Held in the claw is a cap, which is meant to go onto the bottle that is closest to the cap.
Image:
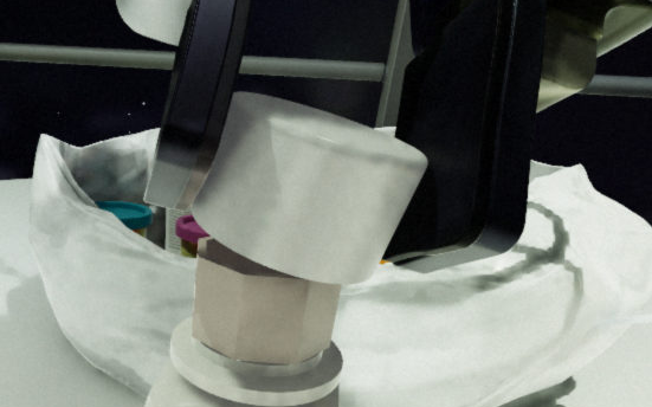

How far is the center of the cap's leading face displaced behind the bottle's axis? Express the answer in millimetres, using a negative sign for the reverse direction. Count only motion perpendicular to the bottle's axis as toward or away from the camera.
-2.2
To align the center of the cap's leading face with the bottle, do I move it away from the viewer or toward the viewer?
Away
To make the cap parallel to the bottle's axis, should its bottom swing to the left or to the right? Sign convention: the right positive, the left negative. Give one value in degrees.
13
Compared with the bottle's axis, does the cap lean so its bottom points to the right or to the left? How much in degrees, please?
Left, 13°
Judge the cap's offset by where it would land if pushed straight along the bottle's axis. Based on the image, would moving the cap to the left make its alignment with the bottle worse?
No
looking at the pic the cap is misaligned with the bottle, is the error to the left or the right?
to the right
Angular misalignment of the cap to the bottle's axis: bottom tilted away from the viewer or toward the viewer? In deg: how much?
Away, 5°
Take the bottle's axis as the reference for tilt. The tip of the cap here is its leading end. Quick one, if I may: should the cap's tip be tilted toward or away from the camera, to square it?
Toward
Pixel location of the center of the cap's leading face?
(281, 233)
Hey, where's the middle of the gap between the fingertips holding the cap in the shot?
(307, 233)
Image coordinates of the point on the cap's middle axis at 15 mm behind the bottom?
(318, 142)
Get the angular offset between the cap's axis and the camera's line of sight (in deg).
71°
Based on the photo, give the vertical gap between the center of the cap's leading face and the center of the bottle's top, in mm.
3.9 mm
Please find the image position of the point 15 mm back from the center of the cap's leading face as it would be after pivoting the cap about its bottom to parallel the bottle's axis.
(295, 136)
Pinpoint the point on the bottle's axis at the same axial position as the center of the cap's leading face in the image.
(270, 228)
